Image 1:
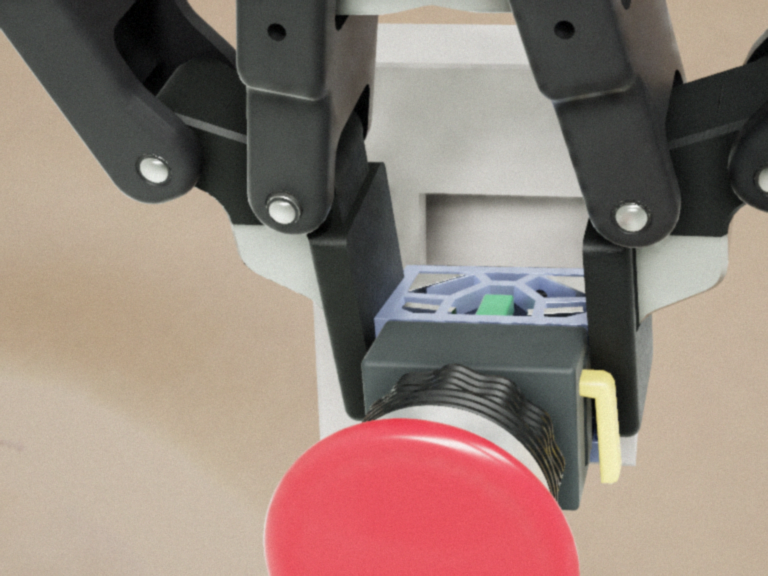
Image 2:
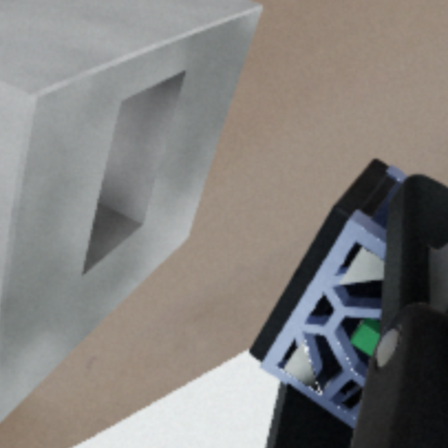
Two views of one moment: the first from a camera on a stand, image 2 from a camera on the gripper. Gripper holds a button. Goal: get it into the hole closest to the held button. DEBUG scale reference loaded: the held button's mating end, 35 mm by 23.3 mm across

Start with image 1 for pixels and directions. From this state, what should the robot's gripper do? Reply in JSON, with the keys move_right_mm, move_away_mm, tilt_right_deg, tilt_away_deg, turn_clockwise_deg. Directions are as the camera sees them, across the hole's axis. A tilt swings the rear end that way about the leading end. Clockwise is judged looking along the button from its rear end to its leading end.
{"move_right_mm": -1.9, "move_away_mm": 3.6, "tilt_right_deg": 7, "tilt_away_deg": 3, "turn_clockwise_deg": 4}

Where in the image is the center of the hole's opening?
[512, 253]

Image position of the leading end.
[515, 324]

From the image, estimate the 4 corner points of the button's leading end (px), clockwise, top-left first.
[410, 263], [617, 267], [619, 386], [419, 377]

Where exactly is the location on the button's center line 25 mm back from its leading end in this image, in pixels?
[489, 388]

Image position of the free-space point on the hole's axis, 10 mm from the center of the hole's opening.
[509, 275]

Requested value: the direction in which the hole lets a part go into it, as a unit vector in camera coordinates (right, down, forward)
[0.13, -0.43, 0.89]

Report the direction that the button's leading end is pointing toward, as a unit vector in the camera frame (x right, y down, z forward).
[0.24, -0.38, 0.89]

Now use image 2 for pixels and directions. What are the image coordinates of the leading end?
[310, 255]

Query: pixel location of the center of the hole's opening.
[133, 171]

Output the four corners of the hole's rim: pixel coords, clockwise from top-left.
[121, 101], [186, 69], [143, 224], [81, 276]

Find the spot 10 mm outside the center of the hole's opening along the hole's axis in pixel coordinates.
[179, 193]

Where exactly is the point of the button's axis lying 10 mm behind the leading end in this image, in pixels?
[359, 287]

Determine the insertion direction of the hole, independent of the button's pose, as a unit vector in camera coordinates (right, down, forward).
[-0.89, -0.44, 0.12]

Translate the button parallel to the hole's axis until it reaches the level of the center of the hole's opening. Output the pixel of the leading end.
[126, 167]

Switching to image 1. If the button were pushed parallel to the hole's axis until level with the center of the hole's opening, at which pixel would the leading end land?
[523, 237]

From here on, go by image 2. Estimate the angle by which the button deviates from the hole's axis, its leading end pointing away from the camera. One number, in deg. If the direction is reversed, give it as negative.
-1
